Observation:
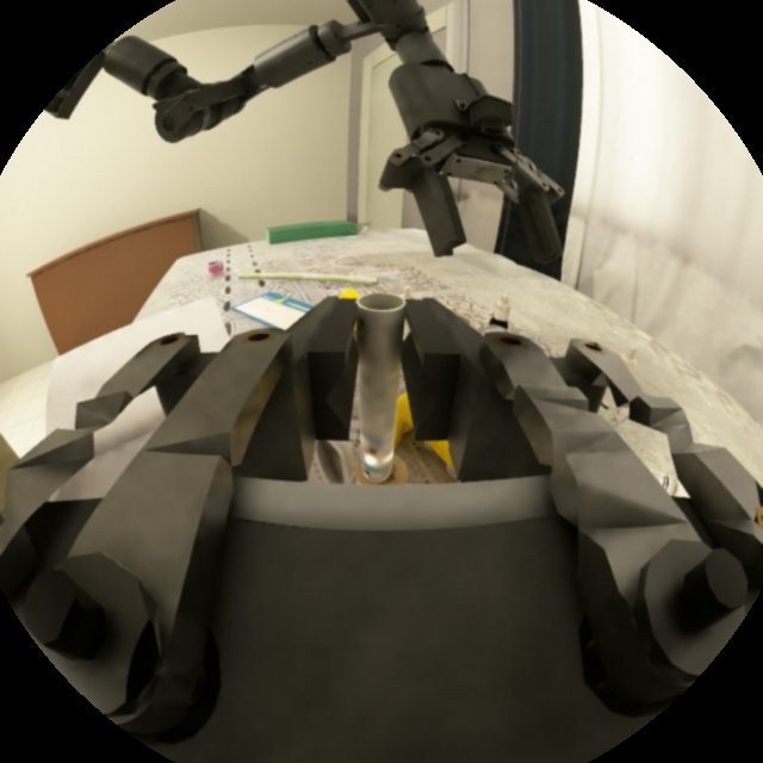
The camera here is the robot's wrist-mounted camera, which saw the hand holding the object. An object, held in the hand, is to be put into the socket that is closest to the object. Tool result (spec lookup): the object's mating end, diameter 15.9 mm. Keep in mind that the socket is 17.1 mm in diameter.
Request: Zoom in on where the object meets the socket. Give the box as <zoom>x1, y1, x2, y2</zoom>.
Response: <zoom>310, 400, 430, 520</zoom>
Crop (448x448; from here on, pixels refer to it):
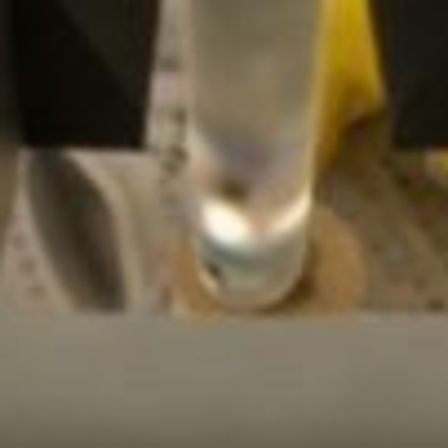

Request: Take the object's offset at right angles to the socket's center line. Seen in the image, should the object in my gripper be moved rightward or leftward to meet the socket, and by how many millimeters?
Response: Rightward, 2.9 mm

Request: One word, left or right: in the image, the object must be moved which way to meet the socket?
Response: right

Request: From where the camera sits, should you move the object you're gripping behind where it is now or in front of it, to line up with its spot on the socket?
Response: Behind

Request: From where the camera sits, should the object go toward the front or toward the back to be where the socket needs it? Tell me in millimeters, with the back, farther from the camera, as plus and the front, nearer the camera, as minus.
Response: +3.5 mm
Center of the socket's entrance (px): [268, 264]
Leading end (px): [248, 275]
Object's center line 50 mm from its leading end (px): [254, 25]
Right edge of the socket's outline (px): [325, 267]
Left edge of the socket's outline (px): [211, 261]
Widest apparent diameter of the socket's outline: 114 px
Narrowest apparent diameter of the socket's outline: 91 px
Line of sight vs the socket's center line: 36°
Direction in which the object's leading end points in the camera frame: [-0.03, 0.79, 0.61]
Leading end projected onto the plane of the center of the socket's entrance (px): [248, 282]
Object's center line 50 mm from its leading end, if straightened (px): [260, 23]
